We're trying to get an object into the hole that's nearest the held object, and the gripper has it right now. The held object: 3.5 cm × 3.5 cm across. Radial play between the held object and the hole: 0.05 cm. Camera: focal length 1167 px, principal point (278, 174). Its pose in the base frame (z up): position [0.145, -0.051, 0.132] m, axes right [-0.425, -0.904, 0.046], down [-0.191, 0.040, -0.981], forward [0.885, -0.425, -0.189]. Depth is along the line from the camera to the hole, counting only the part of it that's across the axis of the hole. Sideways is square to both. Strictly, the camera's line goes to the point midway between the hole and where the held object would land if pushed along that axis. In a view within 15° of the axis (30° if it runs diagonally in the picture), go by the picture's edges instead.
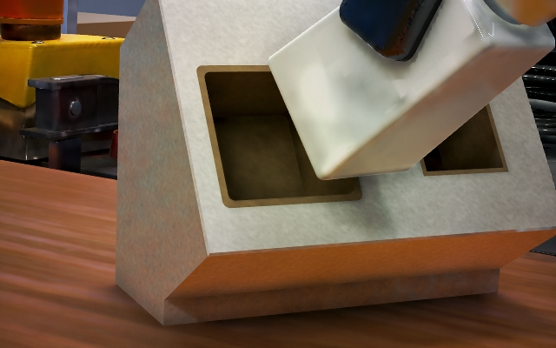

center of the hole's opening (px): (280, 133)
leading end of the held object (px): (337, 117)
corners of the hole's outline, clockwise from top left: (203, 71), (326, 71), (355, 193), (229, 201)
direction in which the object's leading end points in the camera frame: [-0.60, 0.47, 0.65]
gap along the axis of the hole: 10.5 mm
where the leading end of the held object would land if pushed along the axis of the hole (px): (320, 134)
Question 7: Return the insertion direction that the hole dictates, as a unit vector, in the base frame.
[0.83, 0.00, -0.56]
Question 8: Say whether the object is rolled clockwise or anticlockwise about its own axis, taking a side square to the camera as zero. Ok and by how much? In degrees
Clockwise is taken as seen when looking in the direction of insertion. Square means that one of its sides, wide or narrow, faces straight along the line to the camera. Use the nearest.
23° clockwise
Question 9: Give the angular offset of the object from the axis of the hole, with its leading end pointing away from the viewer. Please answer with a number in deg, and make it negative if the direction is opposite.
-17
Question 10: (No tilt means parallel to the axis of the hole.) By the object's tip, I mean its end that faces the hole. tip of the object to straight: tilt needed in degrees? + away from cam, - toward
+17°
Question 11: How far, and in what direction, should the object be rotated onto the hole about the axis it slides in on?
10 degrees clockwise
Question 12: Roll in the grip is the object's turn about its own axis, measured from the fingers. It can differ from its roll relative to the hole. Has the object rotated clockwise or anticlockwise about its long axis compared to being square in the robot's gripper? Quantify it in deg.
9° anticlockwise
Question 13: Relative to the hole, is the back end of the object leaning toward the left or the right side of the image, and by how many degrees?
Toward the right side, 6 degrees
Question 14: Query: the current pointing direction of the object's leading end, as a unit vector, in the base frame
[0.74, 0.29, -0.61]
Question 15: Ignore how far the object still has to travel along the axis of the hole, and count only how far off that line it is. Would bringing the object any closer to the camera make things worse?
No
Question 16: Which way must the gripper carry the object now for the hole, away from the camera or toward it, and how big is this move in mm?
Toward the camera, 8.6 mm.
